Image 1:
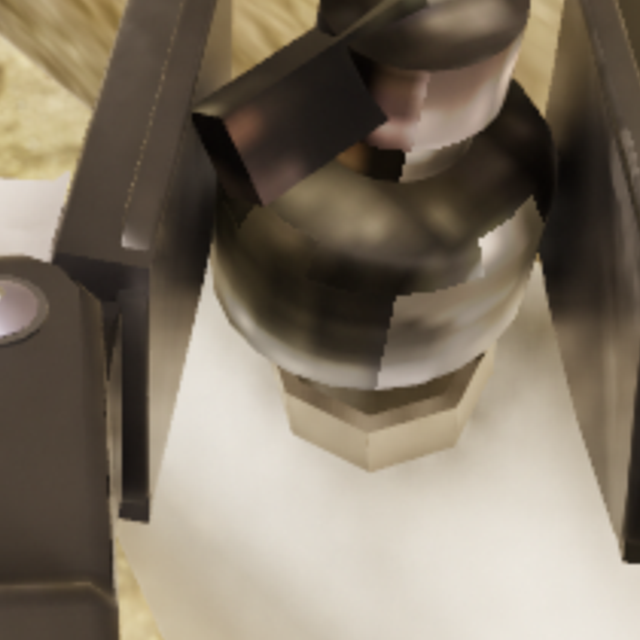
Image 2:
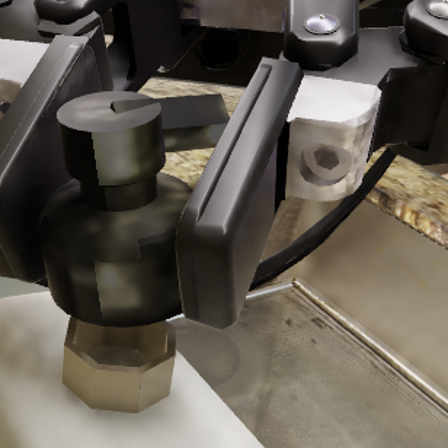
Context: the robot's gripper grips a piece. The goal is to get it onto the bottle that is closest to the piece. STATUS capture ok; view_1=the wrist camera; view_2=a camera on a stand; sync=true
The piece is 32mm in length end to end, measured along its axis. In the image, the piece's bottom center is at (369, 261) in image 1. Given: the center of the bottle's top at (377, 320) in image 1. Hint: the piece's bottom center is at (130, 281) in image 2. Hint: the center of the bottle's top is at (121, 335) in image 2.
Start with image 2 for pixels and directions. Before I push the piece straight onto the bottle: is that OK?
Not yet. Tilt the piece's top 10.3° to the right and 6.4° away from the viewer, pivoting on its bottom. Then push it straight on.
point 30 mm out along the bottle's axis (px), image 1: (370, 139)
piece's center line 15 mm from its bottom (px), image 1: (394, 141)
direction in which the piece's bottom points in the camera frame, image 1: [-0.07, 0.68, 0.73]
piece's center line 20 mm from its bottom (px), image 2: (117, 175)
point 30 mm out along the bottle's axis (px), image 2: (139, 175)
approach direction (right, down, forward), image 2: [-0.12, 0.86, 0.50]
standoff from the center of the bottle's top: 11.1 mm
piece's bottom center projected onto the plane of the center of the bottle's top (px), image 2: (124, 336)
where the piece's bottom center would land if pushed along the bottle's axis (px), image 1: (372, 321)
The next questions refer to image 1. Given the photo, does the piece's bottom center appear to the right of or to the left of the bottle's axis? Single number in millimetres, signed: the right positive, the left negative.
-0.4
